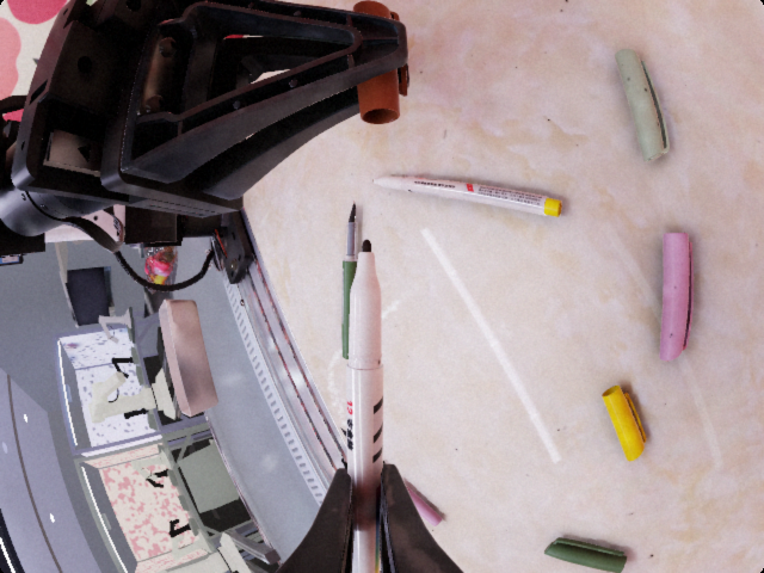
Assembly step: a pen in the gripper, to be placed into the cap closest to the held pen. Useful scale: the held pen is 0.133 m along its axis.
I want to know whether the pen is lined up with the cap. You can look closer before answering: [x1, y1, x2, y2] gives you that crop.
[210, 70, 510, 370]
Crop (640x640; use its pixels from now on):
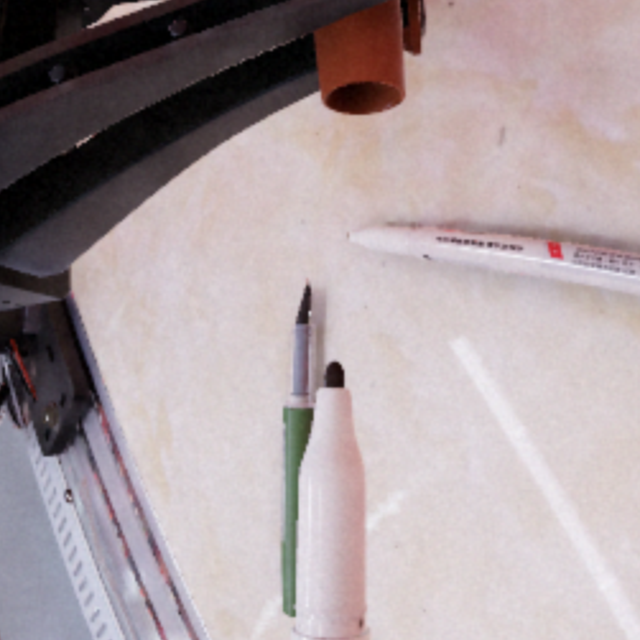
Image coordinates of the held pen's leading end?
[334, 360]
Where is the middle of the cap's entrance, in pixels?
[363, 98]
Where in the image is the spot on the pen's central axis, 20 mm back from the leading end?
[332, 526]
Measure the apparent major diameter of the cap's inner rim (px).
74
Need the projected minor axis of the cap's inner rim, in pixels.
31
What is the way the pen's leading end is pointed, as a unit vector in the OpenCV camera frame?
[0.02, -1.00, -0.03]
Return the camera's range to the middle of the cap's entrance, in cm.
9.2 cm
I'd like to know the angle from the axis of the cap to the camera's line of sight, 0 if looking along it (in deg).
64
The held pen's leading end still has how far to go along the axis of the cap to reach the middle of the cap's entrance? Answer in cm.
3.3 cm
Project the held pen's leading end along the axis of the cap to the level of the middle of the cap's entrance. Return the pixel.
[318, 107]
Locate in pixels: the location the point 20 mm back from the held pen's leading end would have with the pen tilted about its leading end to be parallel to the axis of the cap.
[346, 524]
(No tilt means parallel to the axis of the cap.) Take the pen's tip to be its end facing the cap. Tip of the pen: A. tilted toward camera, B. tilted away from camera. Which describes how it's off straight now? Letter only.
B
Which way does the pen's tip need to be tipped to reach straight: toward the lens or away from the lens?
Toward the lens, by 2°.
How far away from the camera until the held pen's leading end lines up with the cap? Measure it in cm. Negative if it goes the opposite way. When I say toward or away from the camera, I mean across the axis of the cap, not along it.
-0.2
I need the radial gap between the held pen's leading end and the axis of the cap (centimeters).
0.6
